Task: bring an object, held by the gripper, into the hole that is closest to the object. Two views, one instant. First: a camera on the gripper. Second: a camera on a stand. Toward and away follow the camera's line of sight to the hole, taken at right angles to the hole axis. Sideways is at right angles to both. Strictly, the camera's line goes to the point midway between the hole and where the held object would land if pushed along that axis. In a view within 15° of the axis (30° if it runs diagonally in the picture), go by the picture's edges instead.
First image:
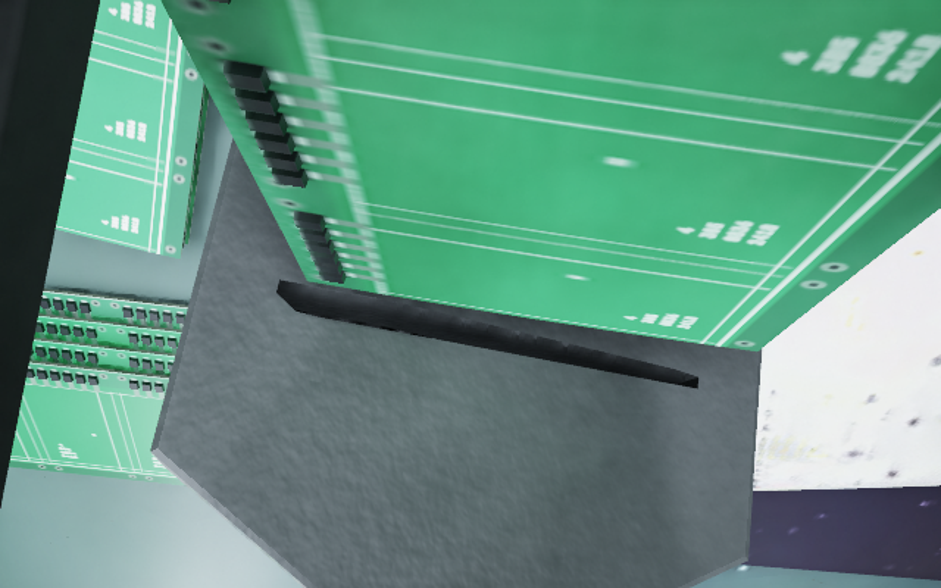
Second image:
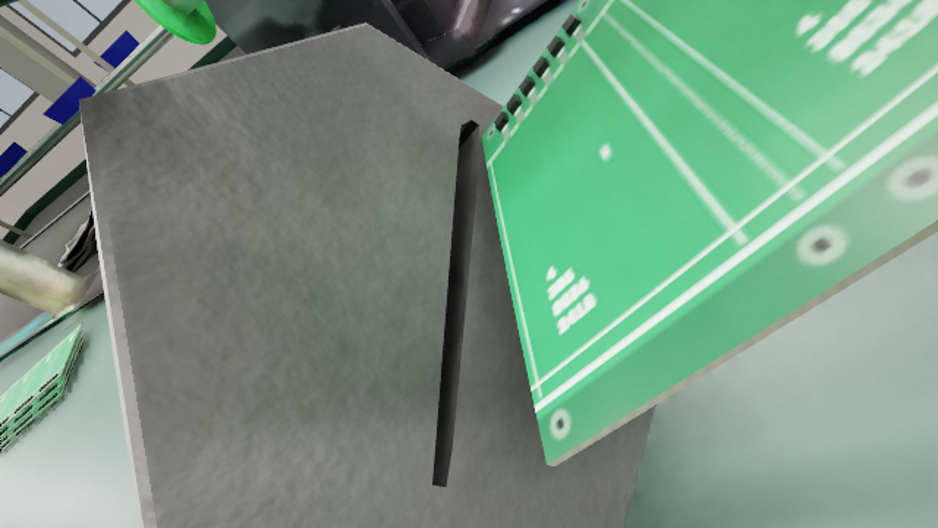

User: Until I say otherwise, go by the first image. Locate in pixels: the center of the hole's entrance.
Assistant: [499, 336]
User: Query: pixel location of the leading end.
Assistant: [530, 313]
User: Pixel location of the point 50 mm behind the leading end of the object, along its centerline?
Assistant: [558, 197]
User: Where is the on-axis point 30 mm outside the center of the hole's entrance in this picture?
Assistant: [555, 298]
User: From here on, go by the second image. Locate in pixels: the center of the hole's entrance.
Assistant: [462, 257]
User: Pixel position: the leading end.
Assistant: [504, 243]
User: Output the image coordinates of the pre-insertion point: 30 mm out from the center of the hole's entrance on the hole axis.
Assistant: [565, 167]
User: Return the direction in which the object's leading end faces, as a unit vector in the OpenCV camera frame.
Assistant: [-0.55, 0.64, 0.54]
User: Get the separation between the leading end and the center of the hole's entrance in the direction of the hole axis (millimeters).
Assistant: 11.1 mm
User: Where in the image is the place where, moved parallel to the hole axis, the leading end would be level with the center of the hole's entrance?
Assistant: [471, 269]
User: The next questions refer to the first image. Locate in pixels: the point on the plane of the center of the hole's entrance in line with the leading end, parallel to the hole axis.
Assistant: [511, 326]
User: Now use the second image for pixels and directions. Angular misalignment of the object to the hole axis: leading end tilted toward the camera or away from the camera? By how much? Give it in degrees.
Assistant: Toward, 13°
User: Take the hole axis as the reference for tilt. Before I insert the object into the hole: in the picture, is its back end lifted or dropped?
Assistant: Lifted
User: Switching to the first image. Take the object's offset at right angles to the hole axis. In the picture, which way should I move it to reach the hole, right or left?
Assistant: left
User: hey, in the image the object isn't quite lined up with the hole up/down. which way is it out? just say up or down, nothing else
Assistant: up
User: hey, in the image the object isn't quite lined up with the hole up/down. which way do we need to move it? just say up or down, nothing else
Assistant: down
